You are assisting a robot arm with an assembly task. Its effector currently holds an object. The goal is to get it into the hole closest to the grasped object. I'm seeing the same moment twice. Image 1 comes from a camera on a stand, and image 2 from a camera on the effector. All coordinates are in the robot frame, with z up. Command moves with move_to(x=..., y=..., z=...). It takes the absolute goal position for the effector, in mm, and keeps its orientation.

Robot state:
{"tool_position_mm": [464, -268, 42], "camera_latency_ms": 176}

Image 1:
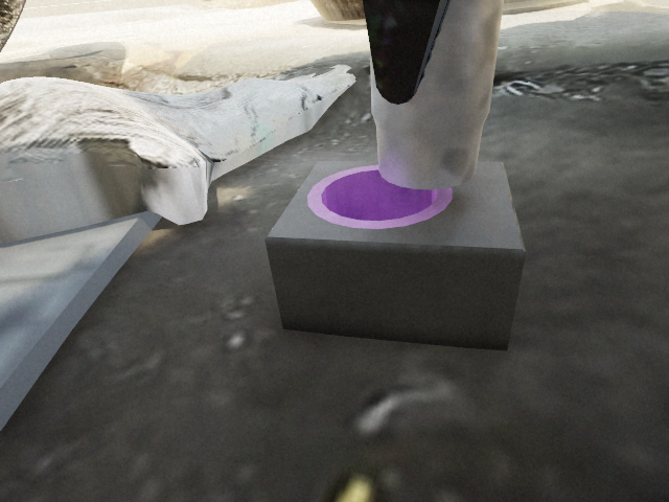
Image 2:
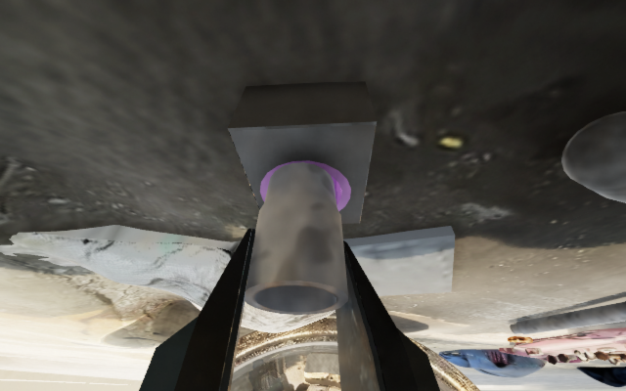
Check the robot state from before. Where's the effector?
[464, -268, 42]

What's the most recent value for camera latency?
176 ms
